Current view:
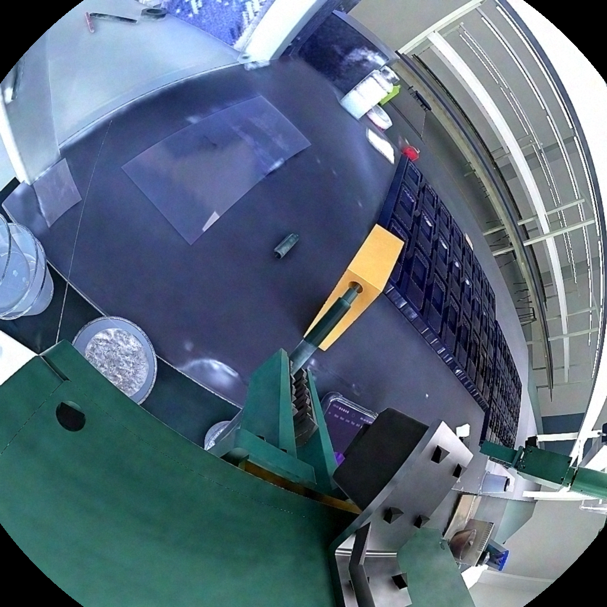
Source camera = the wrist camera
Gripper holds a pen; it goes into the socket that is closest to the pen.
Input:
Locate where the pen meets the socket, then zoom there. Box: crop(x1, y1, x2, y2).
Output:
crop(290, 250, 390, 350)
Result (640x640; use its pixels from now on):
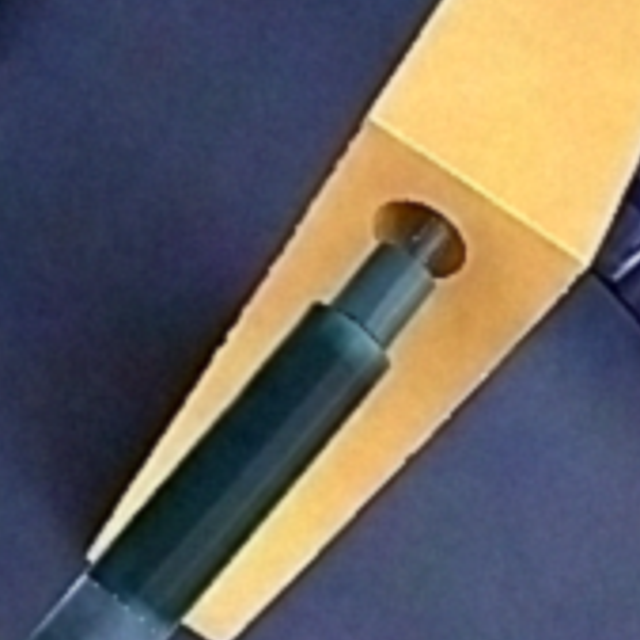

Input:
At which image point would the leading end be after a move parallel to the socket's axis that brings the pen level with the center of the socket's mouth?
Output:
(462, 187)

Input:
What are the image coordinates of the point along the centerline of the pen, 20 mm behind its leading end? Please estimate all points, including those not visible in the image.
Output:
(308, 387)

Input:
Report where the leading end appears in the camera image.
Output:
(442, 222)

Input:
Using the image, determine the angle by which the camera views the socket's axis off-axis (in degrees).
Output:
49°

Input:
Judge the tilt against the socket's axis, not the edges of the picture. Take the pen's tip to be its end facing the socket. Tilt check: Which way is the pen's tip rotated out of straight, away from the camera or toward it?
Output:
The tip is rotated 21° toward the camera.

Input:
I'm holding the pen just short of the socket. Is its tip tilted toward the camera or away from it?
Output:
Toward the camera.

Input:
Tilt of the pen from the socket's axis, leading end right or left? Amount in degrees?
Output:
right, 8°

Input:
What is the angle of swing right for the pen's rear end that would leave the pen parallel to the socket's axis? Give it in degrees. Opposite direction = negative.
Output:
8

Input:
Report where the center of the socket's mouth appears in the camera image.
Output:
(418, 239)

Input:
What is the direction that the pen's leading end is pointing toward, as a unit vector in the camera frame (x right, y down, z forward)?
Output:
[0.65, -0.74, 0.16]

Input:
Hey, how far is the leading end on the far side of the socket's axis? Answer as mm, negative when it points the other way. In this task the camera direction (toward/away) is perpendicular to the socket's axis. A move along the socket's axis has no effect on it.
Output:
-9.7

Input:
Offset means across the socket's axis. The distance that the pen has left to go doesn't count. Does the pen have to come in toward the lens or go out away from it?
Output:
out
